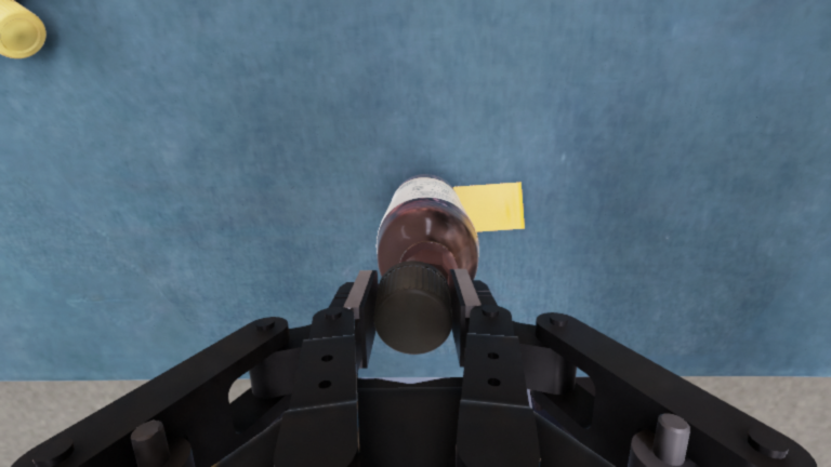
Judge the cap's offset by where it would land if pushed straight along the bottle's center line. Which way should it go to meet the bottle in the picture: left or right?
Right
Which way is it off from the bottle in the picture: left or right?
Left
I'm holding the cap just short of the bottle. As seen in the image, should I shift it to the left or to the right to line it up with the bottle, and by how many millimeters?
To the right, 6.4 mm
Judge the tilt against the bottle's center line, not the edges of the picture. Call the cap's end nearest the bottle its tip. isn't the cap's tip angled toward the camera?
yes
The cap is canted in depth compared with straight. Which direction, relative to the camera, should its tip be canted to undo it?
Away from the camera
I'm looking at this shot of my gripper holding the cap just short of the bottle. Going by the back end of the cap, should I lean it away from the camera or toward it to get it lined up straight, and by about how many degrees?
Toward the camera, 11°
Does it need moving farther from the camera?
Yes.
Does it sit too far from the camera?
No.
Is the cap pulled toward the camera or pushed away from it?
pulled
